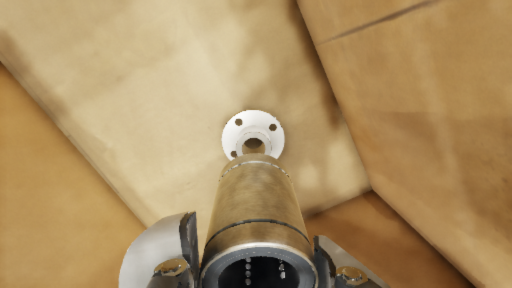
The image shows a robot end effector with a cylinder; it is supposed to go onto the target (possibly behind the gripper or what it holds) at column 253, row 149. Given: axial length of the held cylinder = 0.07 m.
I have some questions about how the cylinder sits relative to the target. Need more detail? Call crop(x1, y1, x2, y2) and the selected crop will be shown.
crop(140, 58, 370, 288)
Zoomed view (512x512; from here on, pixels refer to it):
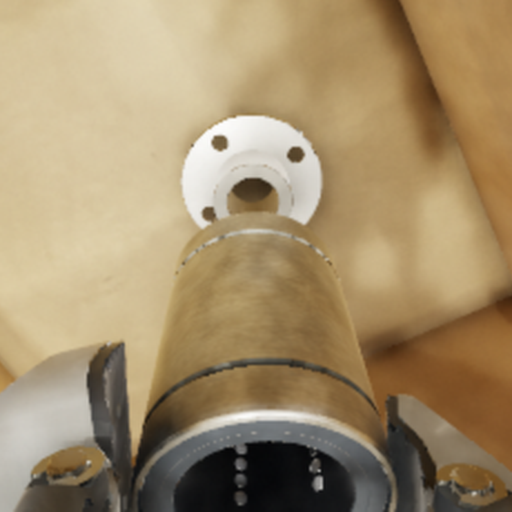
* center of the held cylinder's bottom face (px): (255, 281)
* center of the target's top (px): (252, 202)
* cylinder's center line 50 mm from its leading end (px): (261, 416)
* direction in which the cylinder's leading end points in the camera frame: [-0.03, -0.45, 0.89]
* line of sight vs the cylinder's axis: 37 deg
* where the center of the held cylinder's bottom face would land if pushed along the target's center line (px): (253, 248)
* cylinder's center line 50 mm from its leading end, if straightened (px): (260, 393)
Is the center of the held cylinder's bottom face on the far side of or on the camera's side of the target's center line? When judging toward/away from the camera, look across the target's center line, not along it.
far side
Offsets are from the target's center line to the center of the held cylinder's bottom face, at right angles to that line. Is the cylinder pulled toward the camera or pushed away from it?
pushed
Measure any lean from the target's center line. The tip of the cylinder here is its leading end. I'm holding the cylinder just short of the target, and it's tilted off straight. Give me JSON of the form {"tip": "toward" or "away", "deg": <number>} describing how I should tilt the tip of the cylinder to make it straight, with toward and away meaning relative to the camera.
{"tip": "away", "deg": 8}
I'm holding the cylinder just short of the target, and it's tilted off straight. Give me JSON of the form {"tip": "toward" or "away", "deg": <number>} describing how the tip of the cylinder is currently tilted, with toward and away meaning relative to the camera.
{"tip": "toward", "deg": 8}
